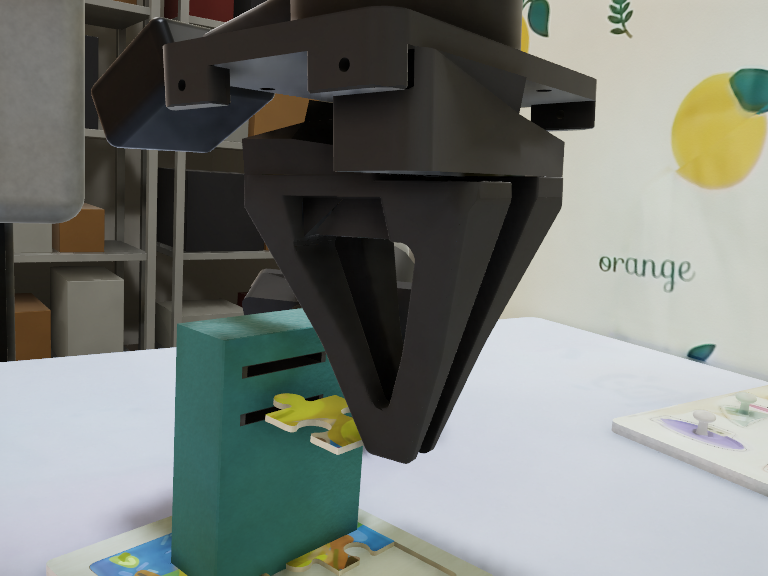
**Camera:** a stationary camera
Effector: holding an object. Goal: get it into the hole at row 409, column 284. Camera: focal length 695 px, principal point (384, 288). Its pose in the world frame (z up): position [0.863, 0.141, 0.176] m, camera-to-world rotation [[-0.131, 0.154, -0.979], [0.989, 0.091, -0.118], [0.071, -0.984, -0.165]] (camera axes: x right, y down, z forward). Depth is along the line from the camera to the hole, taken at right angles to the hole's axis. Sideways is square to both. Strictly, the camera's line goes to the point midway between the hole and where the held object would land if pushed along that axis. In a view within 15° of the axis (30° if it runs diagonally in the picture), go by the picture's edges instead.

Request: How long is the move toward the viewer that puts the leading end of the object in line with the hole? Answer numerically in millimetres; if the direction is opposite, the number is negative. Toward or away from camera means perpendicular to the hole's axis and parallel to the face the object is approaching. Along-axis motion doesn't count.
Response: -8.0

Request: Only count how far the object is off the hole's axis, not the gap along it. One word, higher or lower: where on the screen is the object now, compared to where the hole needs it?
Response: higher

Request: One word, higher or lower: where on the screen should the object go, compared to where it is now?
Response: lower

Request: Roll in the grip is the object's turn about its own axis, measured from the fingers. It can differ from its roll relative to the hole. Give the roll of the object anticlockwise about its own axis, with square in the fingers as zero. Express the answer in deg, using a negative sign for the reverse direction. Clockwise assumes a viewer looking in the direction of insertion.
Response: -1

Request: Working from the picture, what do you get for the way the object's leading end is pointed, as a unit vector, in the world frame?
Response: [-0.53, -0.85, 0.03]

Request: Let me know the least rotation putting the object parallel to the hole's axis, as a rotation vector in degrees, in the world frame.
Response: [2, -1, -3]

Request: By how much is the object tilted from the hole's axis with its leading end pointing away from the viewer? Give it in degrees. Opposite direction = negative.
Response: -3

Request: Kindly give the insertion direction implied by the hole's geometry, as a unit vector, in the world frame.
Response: [-0.57, -0.82, 0.00]

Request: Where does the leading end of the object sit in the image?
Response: (278, 397)

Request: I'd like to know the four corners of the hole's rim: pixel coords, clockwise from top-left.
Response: (245, 414), (319, 395), (318, 405), (245, 424)

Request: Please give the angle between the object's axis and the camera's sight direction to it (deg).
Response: 47°

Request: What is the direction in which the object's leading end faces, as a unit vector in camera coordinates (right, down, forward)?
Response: [-0.77, -0.19, 0.61]

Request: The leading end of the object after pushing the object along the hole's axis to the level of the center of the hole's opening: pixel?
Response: (271, 394)
